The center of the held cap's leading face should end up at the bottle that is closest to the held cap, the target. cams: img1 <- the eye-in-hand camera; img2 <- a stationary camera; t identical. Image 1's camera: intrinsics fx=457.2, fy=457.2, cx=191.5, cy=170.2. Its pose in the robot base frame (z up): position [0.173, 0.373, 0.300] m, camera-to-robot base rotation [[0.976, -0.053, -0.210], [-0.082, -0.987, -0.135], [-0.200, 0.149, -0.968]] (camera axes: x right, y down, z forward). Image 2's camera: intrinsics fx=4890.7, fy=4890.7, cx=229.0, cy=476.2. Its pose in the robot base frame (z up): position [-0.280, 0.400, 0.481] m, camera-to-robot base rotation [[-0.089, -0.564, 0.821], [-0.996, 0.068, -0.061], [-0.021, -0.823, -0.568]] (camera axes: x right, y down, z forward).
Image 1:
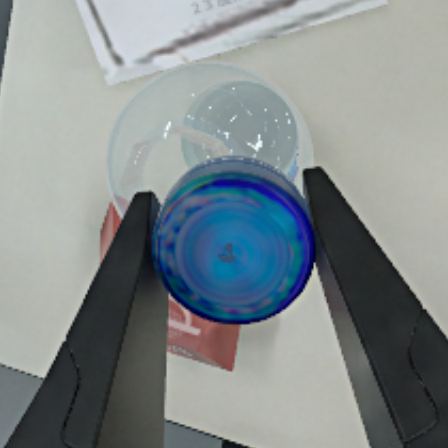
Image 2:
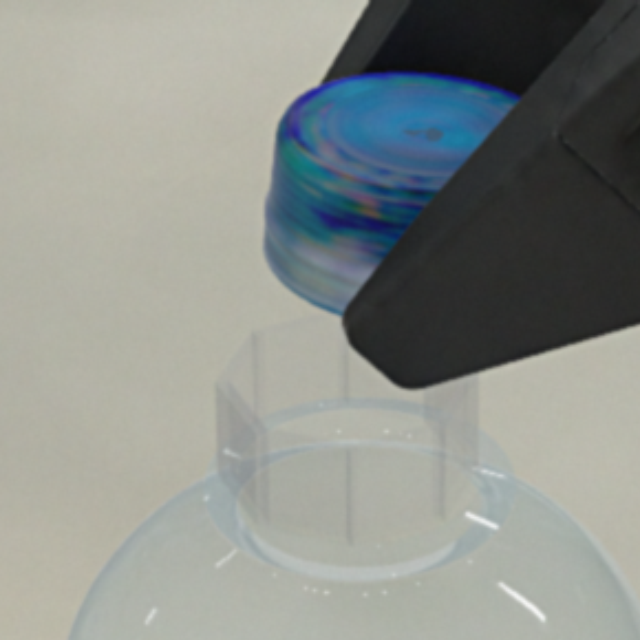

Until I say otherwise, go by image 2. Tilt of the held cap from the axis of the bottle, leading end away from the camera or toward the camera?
Toward
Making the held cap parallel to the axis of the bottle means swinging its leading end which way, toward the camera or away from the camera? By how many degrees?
5° away
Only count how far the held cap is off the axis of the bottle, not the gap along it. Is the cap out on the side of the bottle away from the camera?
Yes
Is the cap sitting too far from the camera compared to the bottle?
Yes
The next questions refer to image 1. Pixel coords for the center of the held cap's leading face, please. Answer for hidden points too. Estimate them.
(234, 225)
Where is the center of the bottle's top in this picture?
(175, 186)
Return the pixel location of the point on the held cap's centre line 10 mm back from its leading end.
(232, 243)
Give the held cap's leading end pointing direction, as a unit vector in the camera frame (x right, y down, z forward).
[0.12, -0.25, 0.96]
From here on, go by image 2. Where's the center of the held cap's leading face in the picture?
(412, 261)
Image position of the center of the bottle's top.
(347, 377)
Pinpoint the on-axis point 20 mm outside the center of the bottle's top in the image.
(345, 215)
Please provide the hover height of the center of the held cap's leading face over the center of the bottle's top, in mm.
5
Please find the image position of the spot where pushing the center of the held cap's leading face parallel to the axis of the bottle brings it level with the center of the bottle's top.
(412, 301)
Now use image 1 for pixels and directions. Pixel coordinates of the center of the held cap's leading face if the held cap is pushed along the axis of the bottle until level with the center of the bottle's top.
(236, 219)
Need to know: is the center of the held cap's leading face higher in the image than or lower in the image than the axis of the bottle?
Lower
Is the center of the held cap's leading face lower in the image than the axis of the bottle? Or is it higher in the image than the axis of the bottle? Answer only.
Lower
